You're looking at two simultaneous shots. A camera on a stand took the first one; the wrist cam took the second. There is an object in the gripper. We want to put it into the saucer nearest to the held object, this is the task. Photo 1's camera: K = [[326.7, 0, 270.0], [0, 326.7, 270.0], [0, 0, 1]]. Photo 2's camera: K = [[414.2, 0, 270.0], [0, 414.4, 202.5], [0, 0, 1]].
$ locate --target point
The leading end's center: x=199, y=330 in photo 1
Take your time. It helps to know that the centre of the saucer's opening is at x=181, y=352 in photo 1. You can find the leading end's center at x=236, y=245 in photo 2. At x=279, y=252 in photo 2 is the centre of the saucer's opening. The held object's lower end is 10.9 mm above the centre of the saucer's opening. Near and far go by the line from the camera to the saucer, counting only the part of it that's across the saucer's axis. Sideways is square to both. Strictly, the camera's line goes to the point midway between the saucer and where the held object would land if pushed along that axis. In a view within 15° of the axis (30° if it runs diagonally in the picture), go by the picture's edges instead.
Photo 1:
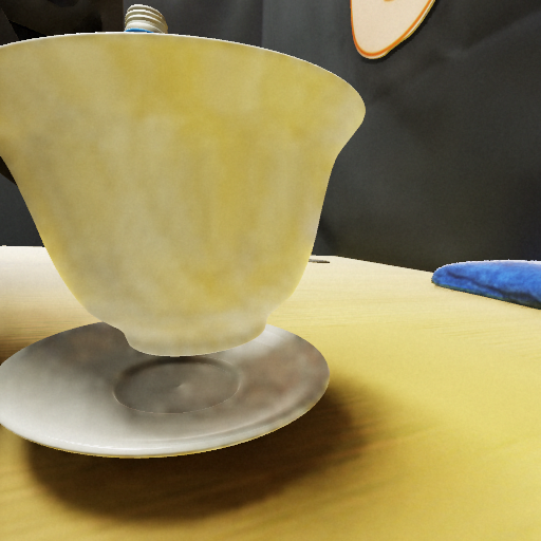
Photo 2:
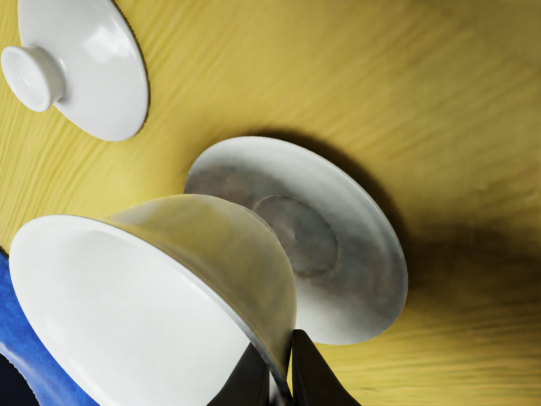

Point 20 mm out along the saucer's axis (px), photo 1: x=183, y=289
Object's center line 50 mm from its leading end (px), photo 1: x=185, y=140
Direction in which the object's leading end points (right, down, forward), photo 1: [0.04, 0.99, 0.14]
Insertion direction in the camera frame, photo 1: [-0.06, 0.99, 0.12]
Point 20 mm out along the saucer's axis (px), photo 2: x=250, y=288
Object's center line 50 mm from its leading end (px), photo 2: x=143, y=355
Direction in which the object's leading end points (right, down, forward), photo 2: [0.42, -0.50, 0.76]
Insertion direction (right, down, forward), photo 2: [0.50, -0.52, 0.69]
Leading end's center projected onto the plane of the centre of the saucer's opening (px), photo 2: x=253, y=228
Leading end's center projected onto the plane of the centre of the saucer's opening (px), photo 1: x=198, y=368

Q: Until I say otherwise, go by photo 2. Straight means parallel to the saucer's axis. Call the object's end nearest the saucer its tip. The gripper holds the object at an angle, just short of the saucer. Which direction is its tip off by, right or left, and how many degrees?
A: Left, 3 degrees

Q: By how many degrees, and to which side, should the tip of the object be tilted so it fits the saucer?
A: 3° to the right

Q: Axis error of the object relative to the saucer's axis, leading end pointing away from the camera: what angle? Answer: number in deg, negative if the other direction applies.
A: 5

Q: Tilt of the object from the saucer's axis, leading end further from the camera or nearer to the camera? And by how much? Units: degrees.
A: Further, 5°

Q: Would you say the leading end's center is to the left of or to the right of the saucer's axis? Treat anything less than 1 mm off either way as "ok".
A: Left

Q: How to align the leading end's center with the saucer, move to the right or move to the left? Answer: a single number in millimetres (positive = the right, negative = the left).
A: 13.3

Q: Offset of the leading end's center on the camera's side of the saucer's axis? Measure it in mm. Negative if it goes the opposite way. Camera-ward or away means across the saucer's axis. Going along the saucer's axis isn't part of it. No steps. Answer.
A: 0.5

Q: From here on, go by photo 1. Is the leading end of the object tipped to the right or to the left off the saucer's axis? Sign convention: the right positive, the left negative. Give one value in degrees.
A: 6

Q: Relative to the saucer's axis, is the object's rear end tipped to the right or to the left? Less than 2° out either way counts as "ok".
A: Left
